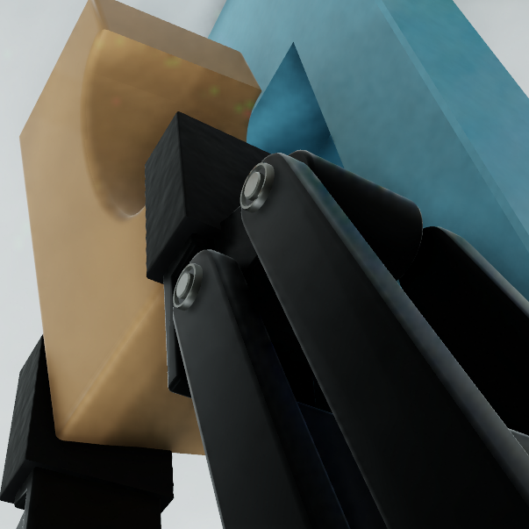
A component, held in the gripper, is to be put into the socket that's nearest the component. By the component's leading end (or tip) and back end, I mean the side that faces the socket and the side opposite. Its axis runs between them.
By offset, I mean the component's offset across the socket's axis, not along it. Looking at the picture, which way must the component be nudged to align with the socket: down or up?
Up
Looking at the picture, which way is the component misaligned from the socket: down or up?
Down
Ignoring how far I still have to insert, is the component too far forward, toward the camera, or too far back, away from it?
It's too far forward.
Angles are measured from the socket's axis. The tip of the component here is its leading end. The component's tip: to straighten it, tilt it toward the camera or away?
Toward, by 9°.
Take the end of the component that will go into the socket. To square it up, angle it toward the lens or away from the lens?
Toward the lens
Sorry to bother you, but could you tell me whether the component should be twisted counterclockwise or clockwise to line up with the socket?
Clockwise
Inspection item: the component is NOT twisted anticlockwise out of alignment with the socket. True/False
False
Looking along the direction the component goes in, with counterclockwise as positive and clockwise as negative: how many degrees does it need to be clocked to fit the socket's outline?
-2°
